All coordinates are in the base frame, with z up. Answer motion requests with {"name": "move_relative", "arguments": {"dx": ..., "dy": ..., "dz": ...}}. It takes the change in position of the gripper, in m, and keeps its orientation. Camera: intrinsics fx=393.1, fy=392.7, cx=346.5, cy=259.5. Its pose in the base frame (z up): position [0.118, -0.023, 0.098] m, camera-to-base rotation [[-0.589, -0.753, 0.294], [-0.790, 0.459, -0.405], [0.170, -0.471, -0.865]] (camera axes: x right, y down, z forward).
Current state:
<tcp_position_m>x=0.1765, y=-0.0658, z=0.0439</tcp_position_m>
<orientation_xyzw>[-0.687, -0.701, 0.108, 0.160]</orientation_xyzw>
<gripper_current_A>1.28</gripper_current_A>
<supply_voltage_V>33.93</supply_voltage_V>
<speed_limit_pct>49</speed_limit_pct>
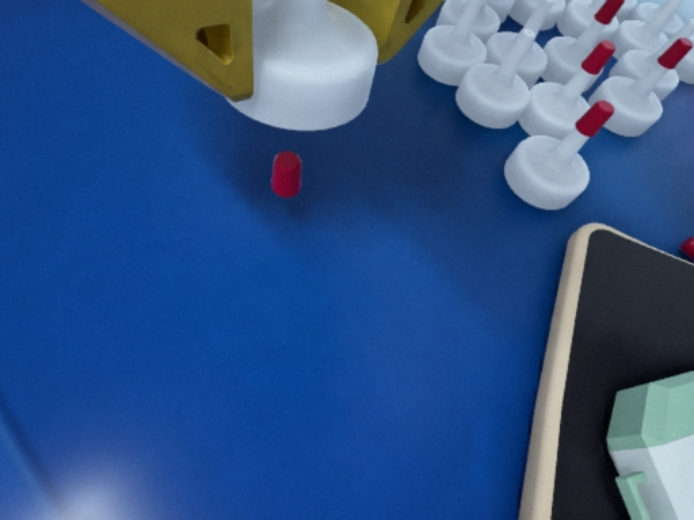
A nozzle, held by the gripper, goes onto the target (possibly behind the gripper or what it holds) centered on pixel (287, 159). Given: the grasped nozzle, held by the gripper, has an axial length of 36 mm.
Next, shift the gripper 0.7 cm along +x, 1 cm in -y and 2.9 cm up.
{"name": "move_relative", "arguments": {"dx": 0.0070, "dy": -0.0100, "dz": 0.0290}}

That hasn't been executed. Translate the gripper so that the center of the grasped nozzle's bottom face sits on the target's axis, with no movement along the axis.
{"name": "move_relative", "arguments": {"dx": -0.0020, "dy": 0.0021, "dz": 0.0000}}

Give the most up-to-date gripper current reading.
1.28 A
